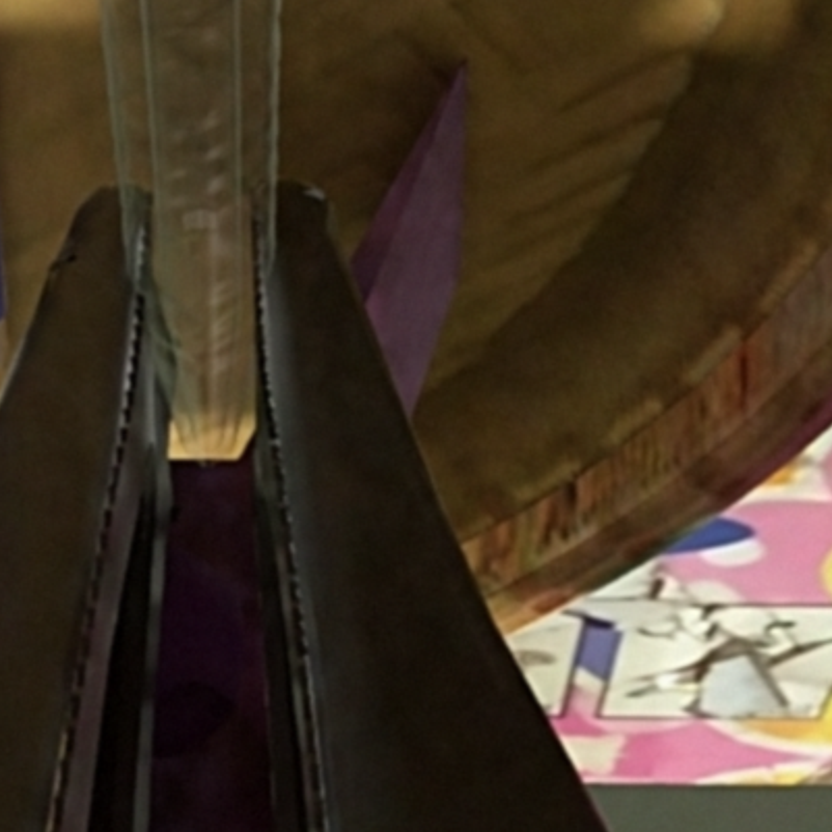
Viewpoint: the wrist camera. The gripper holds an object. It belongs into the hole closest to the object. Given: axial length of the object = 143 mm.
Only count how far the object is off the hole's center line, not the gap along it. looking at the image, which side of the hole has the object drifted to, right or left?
right
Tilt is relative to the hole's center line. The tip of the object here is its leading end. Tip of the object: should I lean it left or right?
Right.
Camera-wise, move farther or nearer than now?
Nearer
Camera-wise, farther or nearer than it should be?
Farther
